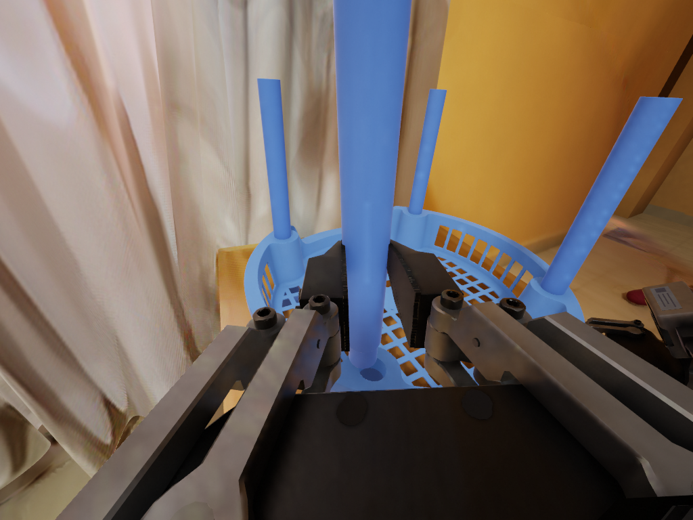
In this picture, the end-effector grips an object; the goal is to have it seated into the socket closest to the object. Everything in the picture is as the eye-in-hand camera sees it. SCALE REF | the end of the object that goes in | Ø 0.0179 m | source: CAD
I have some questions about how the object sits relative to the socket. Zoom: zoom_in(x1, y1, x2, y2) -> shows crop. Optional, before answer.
zoom_in(290, 280, 440, 430)
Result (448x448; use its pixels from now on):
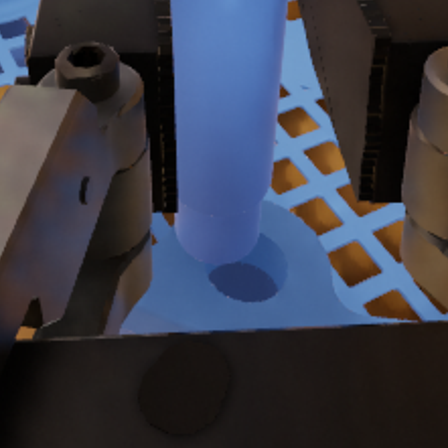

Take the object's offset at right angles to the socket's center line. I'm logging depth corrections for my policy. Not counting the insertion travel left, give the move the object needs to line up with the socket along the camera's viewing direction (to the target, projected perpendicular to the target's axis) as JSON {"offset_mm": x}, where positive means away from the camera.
{"offset_mm": 3.5}

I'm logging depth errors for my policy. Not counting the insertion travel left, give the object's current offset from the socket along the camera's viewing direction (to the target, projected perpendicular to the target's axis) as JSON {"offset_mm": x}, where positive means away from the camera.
{"offset_mm": -3.5}

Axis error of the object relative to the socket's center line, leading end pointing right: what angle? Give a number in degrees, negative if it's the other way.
+2.8

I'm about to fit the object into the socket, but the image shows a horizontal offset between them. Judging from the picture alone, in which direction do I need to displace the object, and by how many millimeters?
Right, 7.2 mm.

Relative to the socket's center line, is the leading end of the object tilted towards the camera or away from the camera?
Away

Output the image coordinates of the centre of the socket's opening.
(245, 264)

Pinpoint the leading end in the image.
(217, 228)

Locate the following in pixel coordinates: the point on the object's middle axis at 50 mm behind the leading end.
(221, 65)

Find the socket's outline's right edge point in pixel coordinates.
(287, 271)

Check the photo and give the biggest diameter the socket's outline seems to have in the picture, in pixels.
84 px

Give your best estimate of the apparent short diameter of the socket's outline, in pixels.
70 px

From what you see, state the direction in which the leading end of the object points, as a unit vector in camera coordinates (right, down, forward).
[0.02, 0.79, 0.61]

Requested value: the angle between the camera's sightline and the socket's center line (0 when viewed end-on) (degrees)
36.7°

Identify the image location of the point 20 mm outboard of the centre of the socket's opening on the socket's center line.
(254, 205)

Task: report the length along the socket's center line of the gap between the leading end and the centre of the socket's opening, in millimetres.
14.7 mm

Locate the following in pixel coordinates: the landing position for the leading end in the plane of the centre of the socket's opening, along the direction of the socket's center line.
(212, 271)

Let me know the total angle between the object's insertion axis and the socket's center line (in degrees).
6.4°
